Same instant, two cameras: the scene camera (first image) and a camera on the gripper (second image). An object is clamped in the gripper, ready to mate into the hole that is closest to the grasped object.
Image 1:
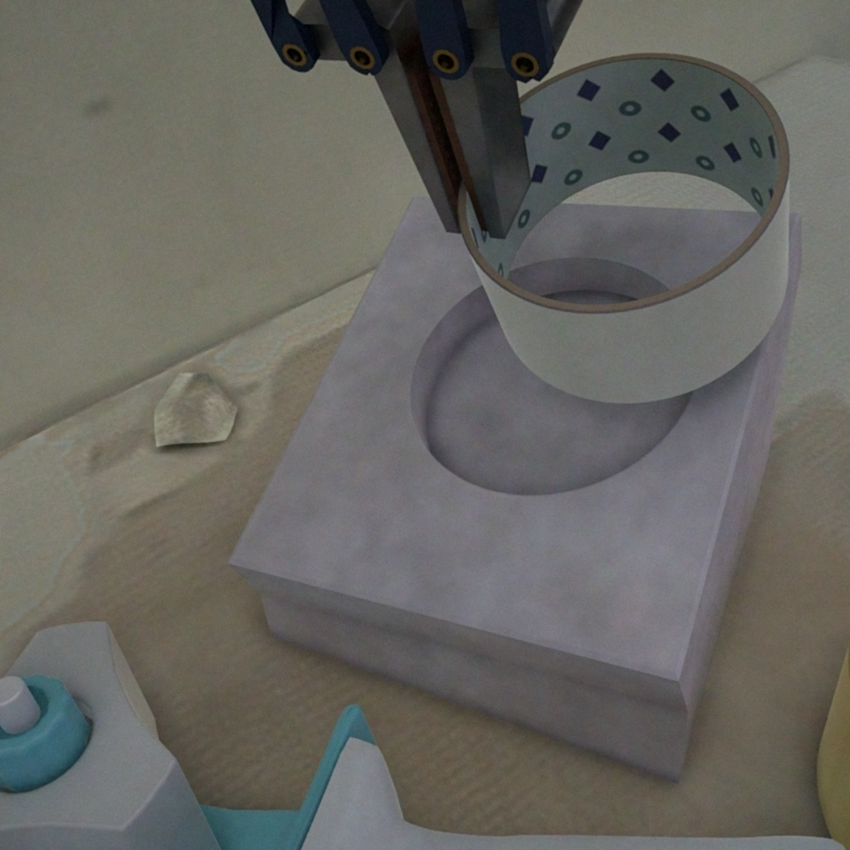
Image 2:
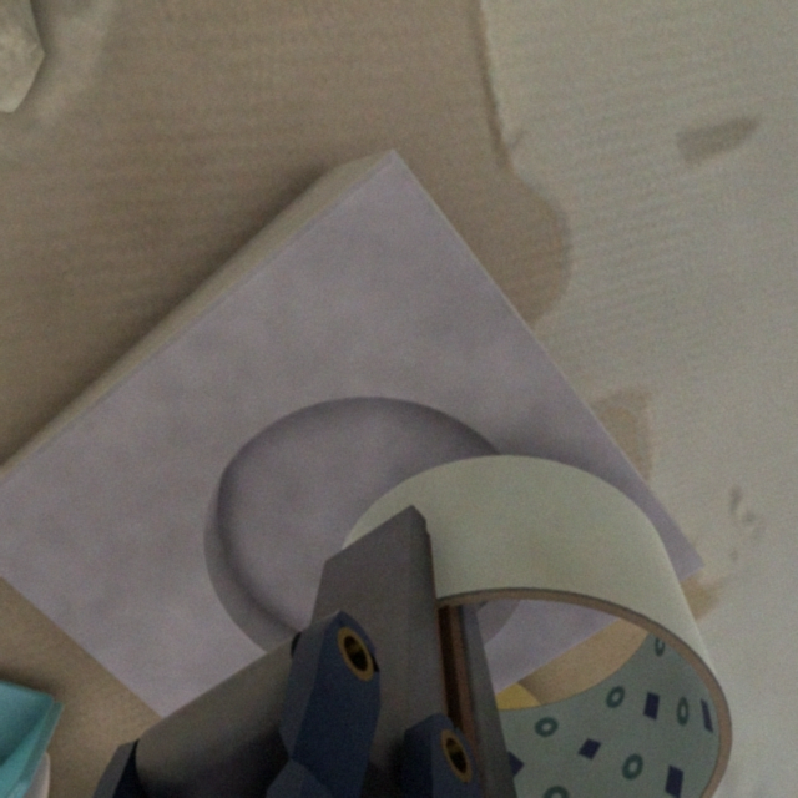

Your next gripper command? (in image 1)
Swing the object's back end 7 deg to the far side, pivoting on its leading end. Move the object 31 mm left and 10 mm to the near side. Then guide it straight in.

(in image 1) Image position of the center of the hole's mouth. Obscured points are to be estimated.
x=548, y=367

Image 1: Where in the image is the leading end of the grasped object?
x=636, y=278

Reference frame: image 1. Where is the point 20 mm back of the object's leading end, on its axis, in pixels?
x=627, y=234

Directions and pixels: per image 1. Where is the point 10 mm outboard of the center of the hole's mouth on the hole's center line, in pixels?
x=541, y=346

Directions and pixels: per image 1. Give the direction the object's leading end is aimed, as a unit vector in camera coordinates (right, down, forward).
[0.30, 0.45, 0.84]

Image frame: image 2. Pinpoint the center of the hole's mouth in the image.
x=369, y=551

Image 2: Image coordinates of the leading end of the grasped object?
x=499, y=597

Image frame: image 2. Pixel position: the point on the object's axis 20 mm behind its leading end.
x=505, y=659

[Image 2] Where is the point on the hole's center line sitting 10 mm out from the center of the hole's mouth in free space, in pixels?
x=367, y=572

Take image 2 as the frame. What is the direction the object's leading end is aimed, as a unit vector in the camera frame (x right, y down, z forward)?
[0.06, -0.44, 0.89]

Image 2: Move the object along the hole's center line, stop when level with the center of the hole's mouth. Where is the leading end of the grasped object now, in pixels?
x=492, y=561

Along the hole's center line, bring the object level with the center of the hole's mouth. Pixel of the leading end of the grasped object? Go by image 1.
x=644, y=313

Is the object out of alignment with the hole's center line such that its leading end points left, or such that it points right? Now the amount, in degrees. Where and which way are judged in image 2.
3 deg right

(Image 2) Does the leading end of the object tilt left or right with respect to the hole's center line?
Right
